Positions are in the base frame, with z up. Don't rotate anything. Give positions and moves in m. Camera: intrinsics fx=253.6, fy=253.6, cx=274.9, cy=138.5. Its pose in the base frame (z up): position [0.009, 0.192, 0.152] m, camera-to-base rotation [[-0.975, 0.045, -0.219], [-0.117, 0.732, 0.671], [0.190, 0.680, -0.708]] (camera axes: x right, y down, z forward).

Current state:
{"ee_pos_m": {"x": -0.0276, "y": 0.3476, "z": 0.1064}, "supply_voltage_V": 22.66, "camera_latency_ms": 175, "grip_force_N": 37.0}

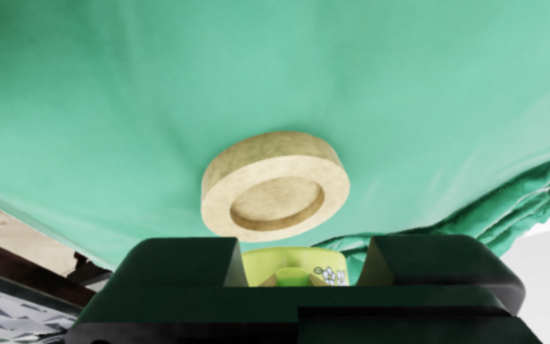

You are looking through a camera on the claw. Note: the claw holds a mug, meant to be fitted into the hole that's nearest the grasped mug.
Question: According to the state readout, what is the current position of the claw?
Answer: {"x": -0.0276, "y": 0.3476, "z": 0.1064}
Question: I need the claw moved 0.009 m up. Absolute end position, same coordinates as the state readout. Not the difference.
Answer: {"x": -0.0276, "y": 0.3476, "z": 0.1154}
